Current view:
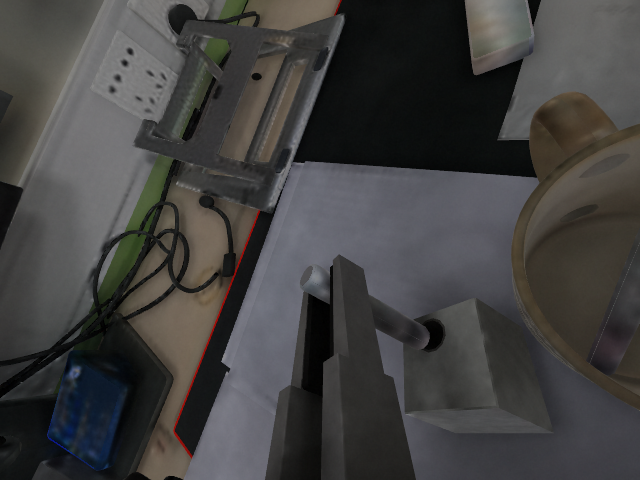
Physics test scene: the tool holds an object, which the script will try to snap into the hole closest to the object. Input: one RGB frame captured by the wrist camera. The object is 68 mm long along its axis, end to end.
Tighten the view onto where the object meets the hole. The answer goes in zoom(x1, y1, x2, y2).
zoom(350, 280, 480, 410)
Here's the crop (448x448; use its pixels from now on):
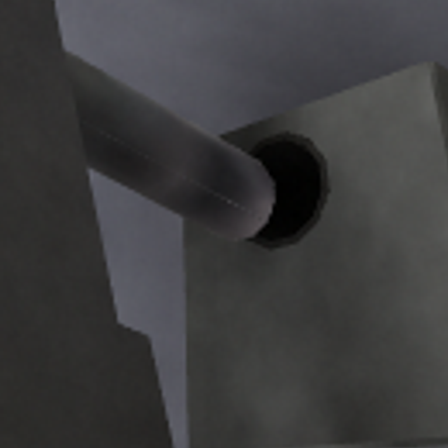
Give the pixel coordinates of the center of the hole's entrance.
(278, 189)
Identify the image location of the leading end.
(244, 201)
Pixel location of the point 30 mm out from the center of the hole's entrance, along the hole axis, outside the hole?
(123, 107)
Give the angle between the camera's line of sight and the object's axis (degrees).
44.7°
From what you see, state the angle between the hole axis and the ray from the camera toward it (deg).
43.9°
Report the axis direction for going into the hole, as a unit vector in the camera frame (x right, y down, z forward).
[0.82, 0.47, 0.33]
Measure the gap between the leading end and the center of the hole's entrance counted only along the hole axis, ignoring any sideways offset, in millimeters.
5 mm
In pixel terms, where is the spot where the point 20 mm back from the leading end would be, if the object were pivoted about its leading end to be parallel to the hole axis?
(139, 147)
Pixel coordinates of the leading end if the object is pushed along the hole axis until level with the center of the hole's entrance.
(270, 214)
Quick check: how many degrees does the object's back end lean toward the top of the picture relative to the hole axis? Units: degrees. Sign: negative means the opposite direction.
1.2
